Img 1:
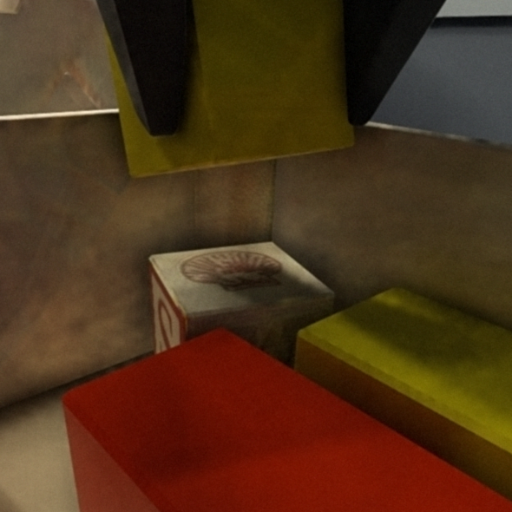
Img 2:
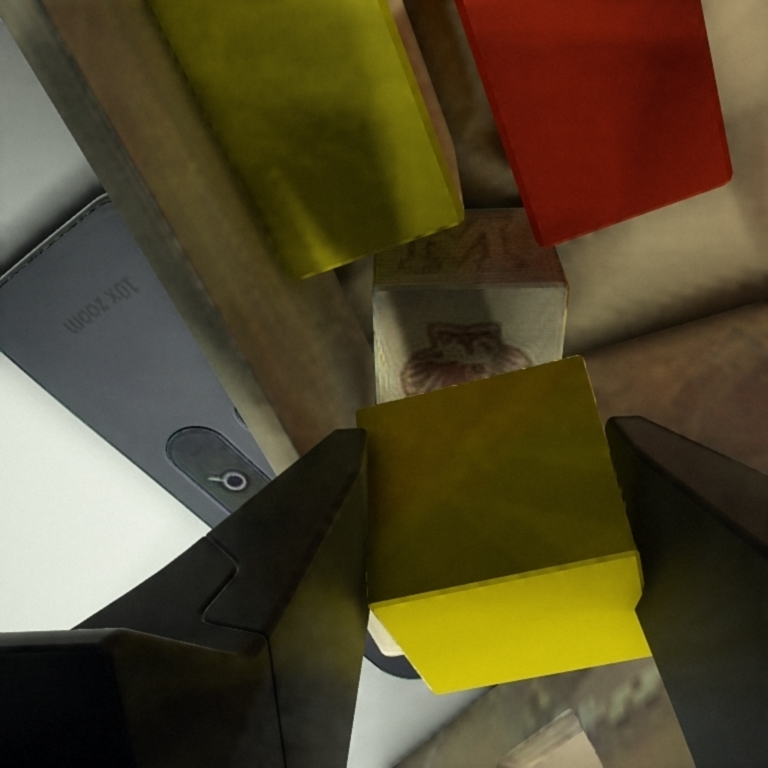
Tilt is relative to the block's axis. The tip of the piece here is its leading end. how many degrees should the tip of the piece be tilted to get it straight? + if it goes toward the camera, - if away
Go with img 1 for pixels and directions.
-12.5°

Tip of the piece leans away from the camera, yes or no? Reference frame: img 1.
No

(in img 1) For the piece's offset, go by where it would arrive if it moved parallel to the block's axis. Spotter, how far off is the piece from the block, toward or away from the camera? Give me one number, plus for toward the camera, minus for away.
+3 mm

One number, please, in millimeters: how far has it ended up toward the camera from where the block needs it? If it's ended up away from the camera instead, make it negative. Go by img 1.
+3 mm

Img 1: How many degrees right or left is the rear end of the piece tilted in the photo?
9.2° left.

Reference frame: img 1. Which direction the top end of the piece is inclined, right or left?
It is inclined to the left.
